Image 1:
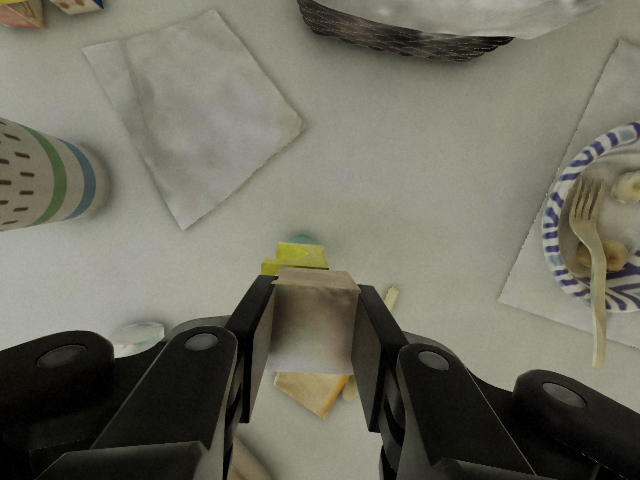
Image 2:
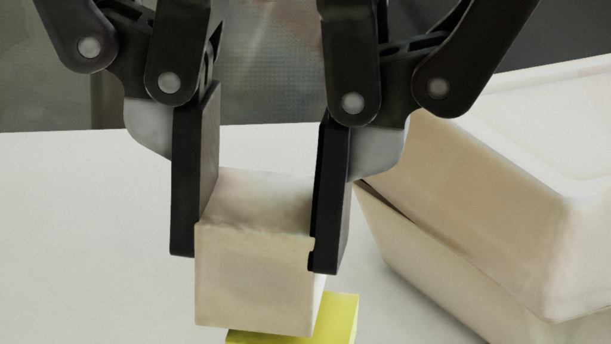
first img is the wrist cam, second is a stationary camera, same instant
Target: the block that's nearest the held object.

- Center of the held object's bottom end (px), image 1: [311, 301]
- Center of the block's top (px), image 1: [293, 298]
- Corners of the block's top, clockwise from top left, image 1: [261, 262], [329, 267], [323, 331], [257, 327]
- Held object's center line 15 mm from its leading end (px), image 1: [311, 314]
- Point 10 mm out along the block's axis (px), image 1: [291, 307]
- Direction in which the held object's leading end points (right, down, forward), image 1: [-0.04, -0.08, 1.00]
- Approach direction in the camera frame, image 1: [-0.03, -0.14, 0.99]
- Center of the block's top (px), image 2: [294, 316]
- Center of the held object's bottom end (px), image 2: [262, 299]
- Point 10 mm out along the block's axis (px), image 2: [296, 281]
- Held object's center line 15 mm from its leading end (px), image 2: [263, 247]
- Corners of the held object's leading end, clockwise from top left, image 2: [216, 262], [327, 274], [311, 339], [193, 326]
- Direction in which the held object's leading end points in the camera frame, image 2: [-0.03, 0.87, 0.49]
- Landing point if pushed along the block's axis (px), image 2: [261, 313]
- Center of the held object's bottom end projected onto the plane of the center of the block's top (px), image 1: [311, 298]

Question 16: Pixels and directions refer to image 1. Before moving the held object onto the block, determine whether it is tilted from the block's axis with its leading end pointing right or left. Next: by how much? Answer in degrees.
0 deg

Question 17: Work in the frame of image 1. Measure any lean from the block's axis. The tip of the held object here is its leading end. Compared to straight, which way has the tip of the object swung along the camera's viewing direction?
Away from the camera

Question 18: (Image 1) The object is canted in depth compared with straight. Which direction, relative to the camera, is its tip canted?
Away from the camera

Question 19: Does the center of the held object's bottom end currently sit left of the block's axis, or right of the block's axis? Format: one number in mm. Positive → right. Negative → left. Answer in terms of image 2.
-8

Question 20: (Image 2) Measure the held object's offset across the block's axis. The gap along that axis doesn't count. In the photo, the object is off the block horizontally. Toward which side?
The left side
